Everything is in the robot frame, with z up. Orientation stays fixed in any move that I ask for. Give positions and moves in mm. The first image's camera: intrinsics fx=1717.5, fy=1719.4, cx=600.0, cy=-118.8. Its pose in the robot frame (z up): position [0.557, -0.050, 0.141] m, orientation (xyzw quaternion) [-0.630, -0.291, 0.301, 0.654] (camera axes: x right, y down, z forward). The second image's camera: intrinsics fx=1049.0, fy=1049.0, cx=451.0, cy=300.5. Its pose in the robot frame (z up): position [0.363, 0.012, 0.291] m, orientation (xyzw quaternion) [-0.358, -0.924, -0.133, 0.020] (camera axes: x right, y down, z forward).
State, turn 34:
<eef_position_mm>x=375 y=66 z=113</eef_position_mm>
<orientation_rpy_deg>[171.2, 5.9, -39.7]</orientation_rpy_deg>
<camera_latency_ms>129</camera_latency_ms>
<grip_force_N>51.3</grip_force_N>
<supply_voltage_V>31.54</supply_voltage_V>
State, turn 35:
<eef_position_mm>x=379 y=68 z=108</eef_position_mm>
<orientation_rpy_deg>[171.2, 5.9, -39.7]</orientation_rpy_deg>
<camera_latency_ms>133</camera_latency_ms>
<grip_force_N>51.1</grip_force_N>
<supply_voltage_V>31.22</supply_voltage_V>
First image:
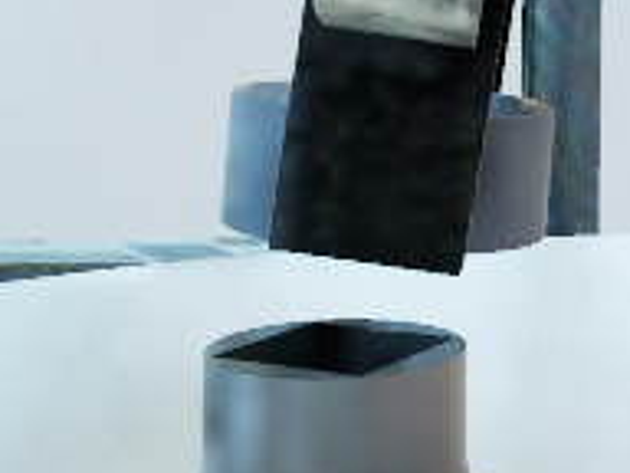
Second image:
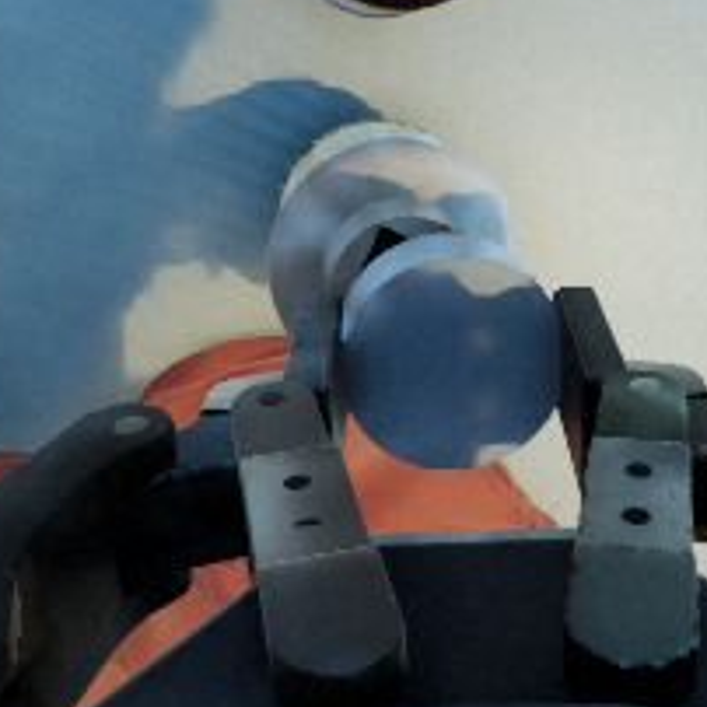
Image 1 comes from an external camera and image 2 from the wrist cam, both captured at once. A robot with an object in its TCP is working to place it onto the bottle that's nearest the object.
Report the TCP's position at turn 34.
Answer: x=375 y=66 z=113

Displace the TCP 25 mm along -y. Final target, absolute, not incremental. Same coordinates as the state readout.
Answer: x=379 y=43 z=108

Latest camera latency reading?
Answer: 133 ms
